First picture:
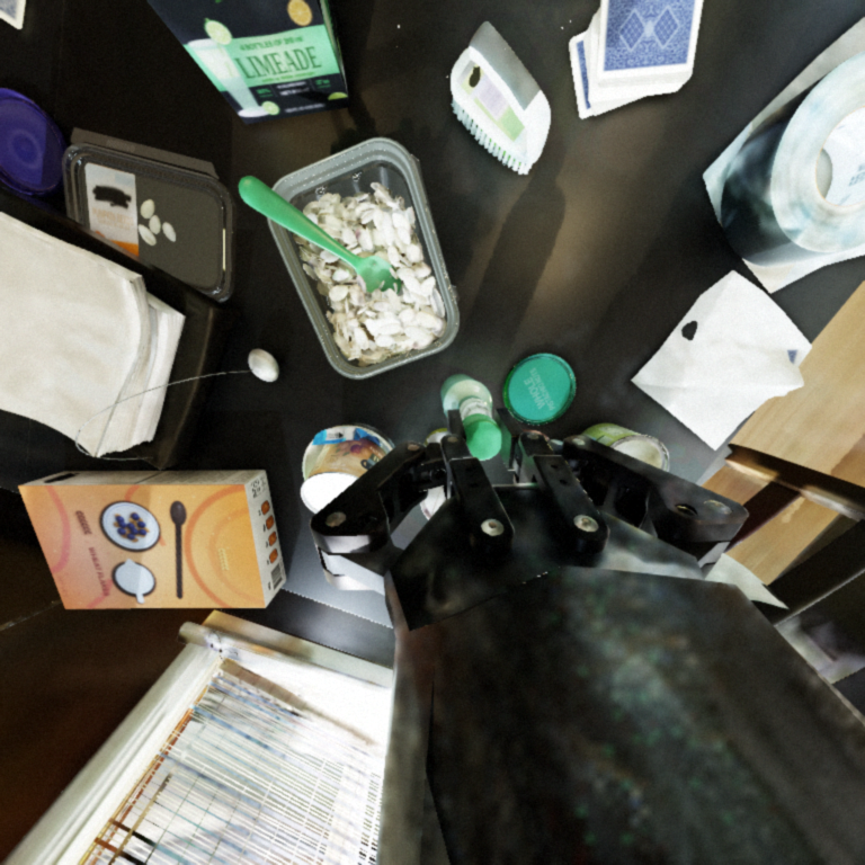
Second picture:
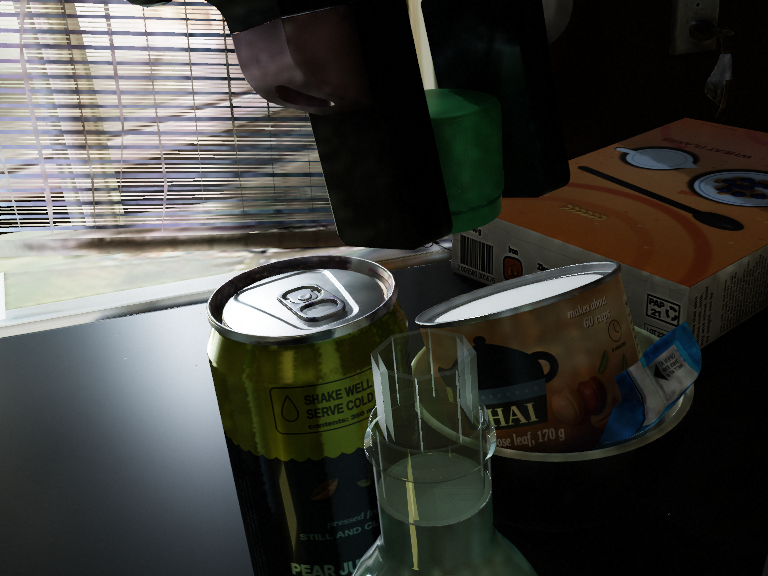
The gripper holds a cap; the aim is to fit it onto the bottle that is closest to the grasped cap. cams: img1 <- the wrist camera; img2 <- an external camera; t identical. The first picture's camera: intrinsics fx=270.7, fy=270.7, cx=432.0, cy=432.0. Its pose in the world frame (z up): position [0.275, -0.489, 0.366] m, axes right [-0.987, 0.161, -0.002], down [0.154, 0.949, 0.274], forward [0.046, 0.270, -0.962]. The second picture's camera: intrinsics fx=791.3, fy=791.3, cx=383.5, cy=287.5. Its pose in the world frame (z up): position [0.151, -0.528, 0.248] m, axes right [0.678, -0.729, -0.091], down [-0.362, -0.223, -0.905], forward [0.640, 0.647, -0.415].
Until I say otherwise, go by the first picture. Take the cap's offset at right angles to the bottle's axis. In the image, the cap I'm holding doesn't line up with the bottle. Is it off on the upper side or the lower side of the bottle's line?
lower
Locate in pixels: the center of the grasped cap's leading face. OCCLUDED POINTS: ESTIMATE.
(476, 432)
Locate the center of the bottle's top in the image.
(479, 420)
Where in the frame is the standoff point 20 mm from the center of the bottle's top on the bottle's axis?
(484, 428)
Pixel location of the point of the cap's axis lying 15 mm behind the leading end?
(480, 438)
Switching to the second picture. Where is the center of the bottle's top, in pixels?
(422, 352)
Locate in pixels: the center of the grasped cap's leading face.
(433, 211)
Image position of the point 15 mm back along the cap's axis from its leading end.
(429, 129)
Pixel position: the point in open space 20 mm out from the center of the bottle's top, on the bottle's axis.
(415, 256)
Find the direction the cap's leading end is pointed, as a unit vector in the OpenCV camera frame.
[0.08, 0.90, 0.43]
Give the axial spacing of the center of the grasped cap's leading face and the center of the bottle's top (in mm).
26.9 mm
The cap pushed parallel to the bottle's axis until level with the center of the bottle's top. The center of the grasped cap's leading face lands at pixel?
(442, 340)
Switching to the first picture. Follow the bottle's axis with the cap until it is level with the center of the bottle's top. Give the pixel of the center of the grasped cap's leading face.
(471, 422)
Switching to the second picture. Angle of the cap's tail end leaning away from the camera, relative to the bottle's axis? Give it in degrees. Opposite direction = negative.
-1
